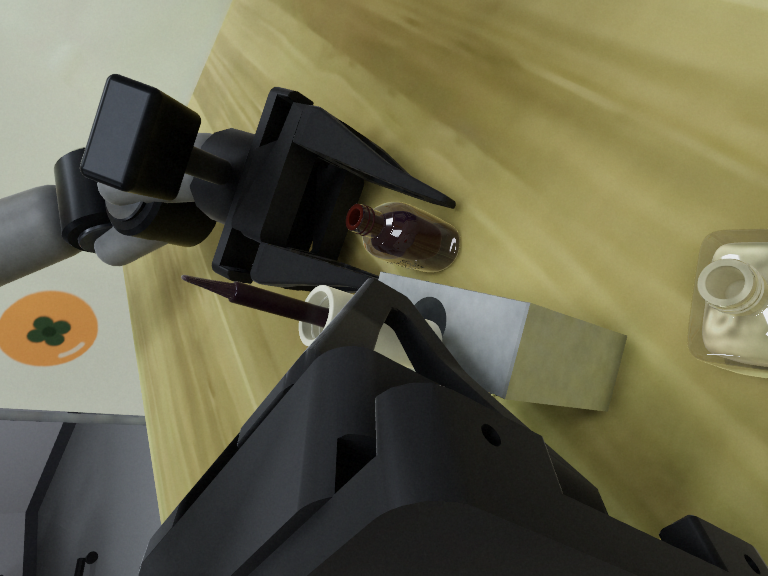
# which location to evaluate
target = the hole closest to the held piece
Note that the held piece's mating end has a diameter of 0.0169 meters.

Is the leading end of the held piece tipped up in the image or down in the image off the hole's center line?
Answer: Down
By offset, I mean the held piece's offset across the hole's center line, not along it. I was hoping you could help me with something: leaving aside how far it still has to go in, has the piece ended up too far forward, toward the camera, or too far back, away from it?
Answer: forward
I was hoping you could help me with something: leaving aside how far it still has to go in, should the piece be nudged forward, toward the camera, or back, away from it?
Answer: back
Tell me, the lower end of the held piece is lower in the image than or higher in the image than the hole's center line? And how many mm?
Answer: Lower, 6.9 mm
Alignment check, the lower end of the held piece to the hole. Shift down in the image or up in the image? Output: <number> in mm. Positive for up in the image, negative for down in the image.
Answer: 6.9
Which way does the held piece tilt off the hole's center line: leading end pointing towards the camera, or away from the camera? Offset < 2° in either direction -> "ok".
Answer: Towards
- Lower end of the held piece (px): (424, 345)
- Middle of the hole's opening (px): (425, 323)
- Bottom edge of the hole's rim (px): (420, 350)
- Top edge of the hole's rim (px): (431, 296)
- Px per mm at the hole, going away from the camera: 2.2
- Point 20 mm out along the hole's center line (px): (379, 312)
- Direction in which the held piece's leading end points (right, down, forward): [0.77, 0.26, 0.58]
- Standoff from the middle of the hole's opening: 1.6 mm
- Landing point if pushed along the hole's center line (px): (428, 346)
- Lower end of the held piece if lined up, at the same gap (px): (422, 322)
